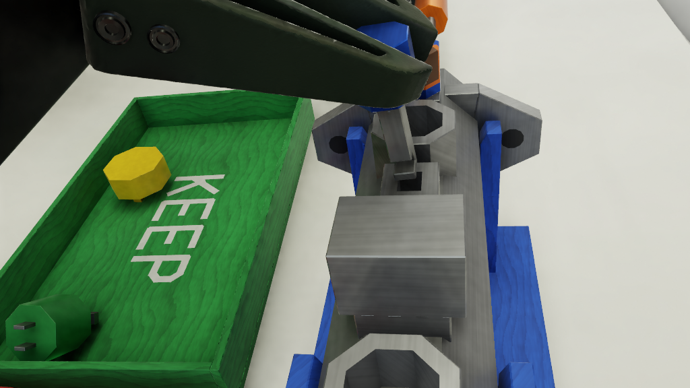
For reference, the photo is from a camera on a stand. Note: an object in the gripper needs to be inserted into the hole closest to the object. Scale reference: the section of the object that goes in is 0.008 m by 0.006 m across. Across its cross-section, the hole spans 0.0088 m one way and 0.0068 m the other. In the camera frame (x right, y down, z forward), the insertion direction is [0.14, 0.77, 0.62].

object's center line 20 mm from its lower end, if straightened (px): x=400, y=110
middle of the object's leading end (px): x=406, y=170
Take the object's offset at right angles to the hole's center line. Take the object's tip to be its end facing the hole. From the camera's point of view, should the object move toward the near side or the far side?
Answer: Toward the near side.
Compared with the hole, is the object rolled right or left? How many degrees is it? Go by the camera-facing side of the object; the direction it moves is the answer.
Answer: 0°
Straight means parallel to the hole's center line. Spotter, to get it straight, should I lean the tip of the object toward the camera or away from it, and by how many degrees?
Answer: Toward the camera, 3°
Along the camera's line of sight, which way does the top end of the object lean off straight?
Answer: Toward the camera
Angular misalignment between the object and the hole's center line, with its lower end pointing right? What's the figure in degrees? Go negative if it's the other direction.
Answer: 6
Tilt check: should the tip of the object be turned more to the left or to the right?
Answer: left
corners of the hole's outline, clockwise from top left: x=398, y=172, x=422, y=171, x=421, y=190, x=396, y=191
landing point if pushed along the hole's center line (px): x=406, y=174
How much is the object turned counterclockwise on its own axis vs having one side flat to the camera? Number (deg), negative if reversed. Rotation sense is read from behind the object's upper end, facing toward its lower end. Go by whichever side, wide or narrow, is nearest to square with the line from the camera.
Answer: -12
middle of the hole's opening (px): x=409, y=181
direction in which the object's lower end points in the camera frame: [0.25, 0.72, 0.65]
